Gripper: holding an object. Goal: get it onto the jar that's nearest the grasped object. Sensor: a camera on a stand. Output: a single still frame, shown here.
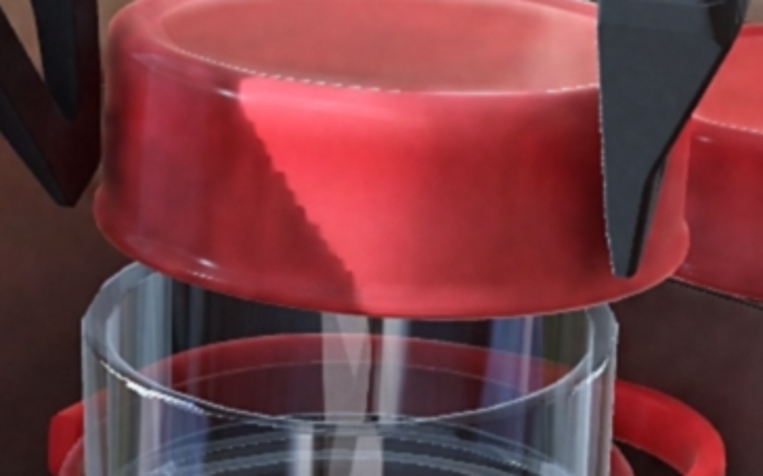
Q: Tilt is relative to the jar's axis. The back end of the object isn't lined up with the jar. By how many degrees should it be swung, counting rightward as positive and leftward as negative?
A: -2°
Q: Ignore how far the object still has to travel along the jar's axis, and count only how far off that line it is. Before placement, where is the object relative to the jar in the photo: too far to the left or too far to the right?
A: It's too far to the right.
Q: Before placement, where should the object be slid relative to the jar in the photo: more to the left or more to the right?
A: It should be slid more to the left.
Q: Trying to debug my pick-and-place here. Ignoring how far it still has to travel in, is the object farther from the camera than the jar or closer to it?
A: Farther
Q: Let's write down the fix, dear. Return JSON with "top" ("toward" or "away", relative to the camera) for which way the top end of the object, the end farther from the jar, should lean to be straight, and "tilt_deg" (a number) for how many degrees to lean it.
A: {"top": "toward", "tilt_deg": 3}
